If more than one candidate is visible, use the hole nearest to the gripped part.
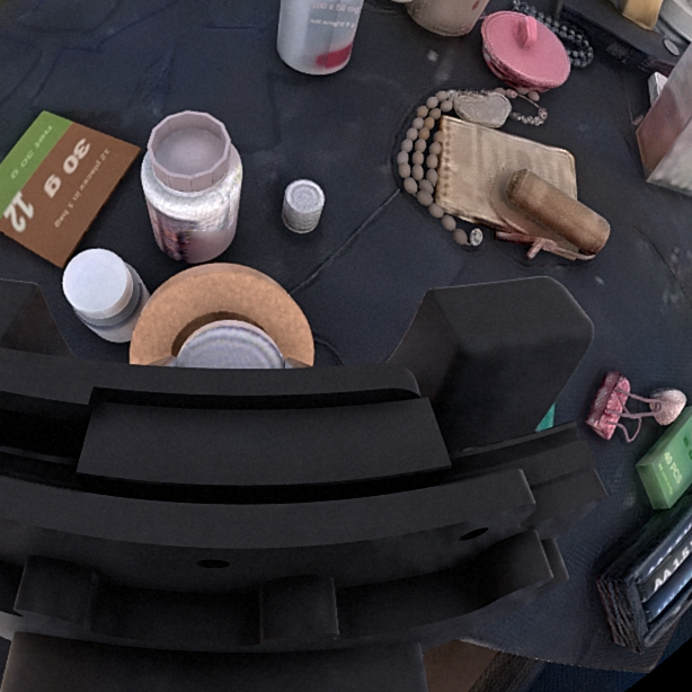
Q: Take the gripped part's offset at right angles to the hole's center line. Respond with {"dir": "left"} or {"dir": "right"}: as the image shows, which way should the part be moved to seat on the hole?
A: {"dir": "left"}
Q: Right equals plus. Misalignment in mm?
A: 2 mm
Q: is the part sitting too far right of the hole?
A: yes
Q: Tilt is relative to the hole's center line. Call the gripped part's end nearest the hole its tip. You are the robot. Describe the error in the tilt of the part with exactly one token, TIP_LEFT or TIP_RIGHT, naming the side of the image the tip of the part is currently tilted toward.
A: TIP_RIGHT
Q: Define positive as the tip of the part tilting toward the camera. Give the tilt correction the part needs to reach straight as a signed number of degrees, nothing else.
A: 8.6
